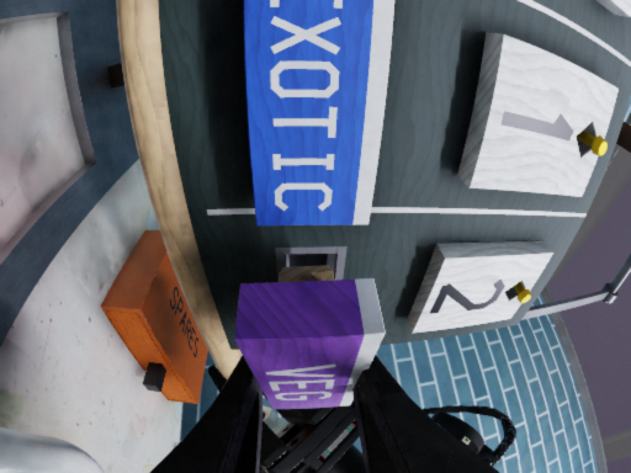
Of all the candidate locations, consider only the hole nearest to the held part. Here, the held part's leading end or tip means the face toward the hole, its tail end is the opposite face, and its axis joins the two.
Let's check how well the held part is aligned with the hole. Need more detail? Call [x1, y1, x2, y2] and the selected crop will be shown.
[150, 130, 440, 420]
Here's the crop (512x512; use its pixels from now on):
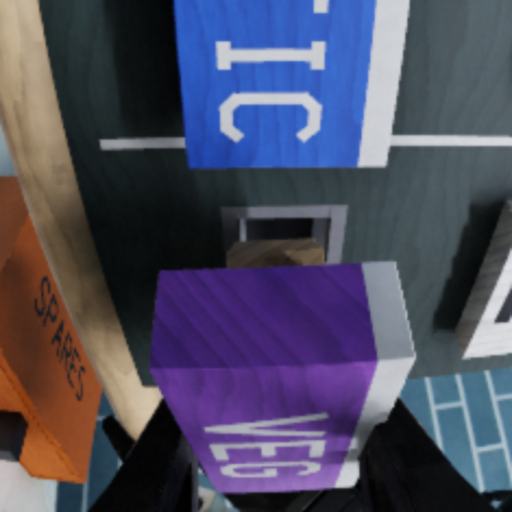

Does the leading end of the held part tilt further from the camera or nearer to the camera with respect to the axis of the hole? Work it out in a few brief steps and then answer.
If it were straight, the held part would be seen about 50° from end-on
It's seen about 56° from end-on
Its tail end leans 56 - 50 = 6° further from the camera, so its leading end points nearer to the camera
Answer: nearer

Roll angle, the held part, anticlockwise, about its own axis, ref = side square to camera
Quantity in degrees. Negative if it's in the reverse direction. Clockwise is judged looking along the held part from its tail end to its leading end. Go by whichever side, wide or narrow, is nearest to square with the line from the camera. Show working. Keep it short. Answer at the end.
Across its leading end, its midline runs from (239, 293) to (313, 290)
Square to the camera, that would run from (239, 294) to (313, 290)
So it's rolled about 1° clockwise
Answer: -1

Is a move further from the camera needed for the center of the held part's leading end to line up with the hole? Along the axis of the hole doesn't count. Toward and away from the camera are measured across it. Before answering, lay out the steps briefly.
Leading end at (276, 292), hole at (282, 281)
Gap along the axis ≈ 12.6 mm
Pushed straight in, it lands at (274, 252)
Its miss has a component of 30.2 px nearer to the camera
Scale that way ≈ 2.8 px/mm
Offset = 30.2 / 2.8 = 10.8 mm
Answer: yes
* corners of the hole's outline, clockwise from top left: (239, 220), (329, 218), (317, 330), (245, 332)
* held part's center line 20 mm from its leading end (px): (280, 375)
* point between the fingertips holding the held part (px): (279, 405)
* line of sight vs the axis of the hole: 48 deg
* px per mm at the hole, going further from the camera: 2.6
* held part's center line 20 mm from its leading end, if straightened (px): (280, 369)
